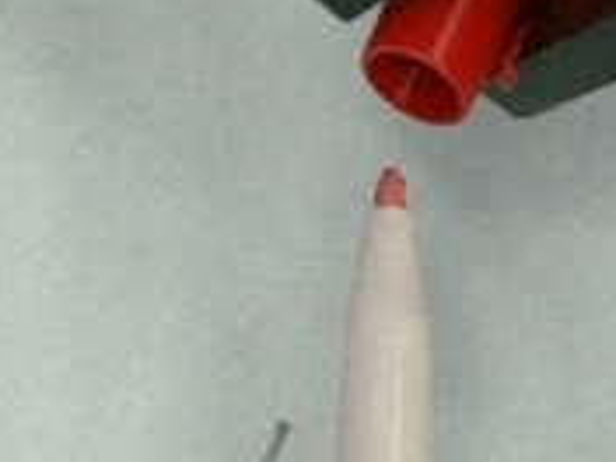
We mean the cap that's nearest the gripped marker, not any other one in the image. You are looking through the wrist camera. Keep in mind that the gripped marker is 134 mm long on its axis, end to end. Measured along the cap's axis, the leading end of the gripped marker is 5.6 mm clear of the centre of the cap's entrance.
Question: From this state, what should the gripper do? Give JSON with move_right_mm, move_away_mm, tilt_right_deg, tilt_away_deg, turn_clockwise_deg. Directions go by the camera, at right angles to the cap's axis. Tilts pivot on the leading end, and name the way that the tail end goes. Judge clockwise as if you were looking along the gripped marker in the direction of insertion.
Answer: {"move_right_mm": -1.2, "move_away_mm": -3.7, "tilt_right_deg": -23, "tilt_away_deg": 1, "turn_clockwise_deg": 0}
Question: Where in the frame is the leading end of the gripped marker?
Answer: [391, 168]
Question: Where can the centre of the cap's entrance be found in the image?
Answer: [414, 87]
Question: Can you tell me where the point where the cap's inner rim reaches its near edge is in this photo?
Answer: [425, 63]
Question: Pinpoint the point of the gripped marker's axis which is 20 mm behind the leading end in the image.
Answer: [384, 393]
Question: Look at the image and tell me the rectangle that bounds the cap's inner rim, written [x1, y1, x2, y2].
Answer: [367, 51, 461, 121]
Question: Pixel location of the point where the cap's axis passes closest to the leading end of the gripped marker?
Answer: [388, 144]
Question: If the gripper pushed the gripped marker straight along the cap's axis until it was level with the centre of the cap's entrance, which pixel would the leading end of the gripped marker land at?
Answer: [417, 113]
